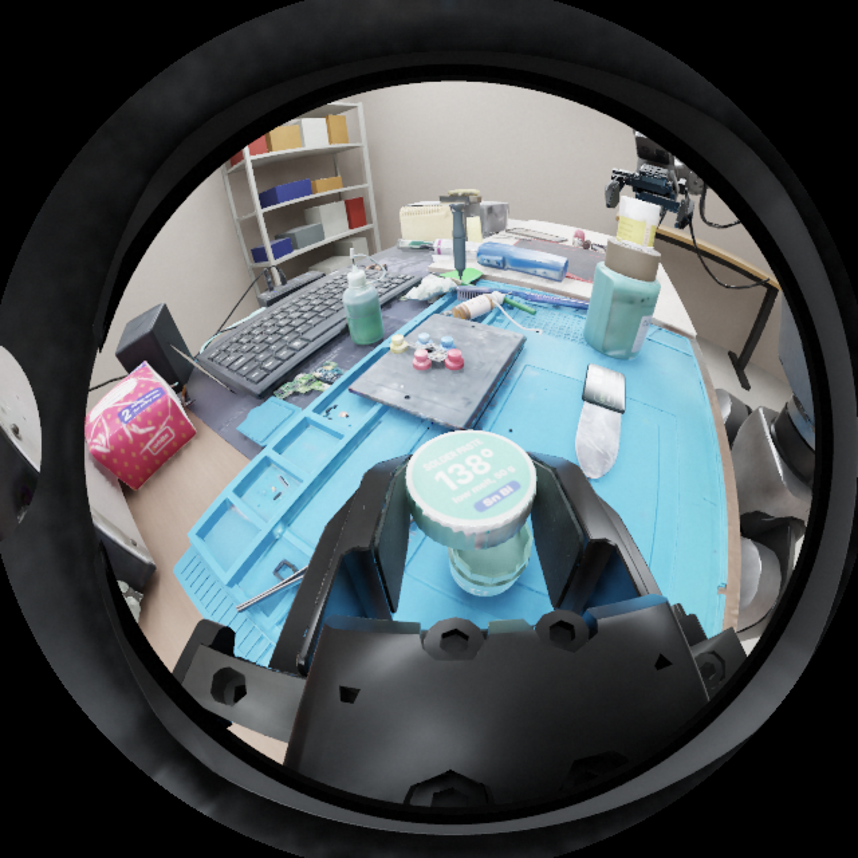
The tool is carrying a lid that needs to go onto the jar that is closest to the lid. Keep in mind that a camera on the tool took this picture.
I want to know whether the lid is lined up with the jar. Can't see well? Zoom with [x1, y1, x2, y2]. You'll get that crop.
[370, 380, 590, 600]
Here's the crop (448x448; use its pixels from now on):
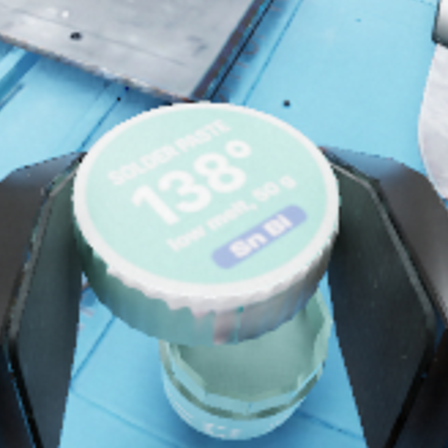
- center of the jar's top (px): (248, 322)
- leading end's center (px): (203, 239)
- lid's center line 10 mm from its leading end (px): (206, 195)
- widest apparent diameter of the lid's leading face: 248 px
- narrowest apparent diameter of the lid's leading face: 193 px
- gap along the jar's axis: 29.2 mm
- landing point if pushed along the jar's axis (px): (197, 316)
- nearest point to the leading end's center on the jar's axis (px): (268, 247)
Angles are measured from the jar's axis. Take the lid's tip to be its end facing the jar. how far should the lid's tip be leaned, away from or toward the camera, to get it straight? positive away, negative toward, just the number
+8°
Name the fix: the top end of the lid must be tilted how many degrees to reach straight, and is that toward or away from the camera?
8 degrees toward the camera
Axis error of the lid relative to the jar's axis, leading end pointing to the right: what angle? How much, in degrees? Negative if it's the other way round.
1
